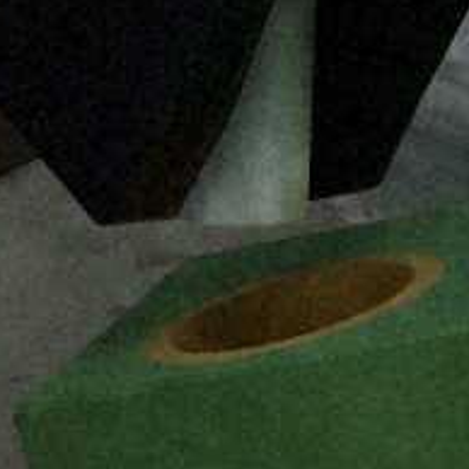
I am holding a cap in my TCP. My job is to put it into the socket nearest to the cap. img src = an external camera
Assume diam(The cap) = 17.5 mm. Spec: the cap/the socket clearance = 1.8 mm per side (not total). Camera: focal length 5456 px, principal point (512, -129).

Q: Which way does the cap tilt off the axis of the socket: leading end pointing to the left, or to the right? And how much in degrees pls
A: left, 22°

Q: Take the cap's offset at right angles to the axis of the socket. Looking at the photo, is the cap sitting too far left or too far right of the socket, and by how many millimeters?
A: Too far left, 5 mm

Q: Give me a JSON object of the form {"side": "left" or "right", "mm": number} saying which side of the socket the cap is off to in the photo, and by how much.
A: {"side": "left", "mm": 5}

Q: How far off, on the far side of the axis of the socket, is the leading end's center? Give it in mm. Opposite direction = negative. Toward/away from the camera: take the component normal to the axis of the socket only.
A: 4

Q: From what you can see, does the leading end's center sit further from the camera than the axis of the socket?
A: yes

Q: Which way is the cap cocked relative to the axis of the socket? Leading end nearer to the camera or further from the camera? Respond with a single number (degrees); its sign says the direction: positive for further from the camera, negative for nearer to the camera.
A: 3
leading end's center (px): (202, 202)
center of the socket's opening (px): (292, 307)
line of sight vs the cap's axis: 76°
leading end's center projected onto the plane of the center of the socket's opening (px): (234, 314)
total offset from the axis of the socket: 6 mm
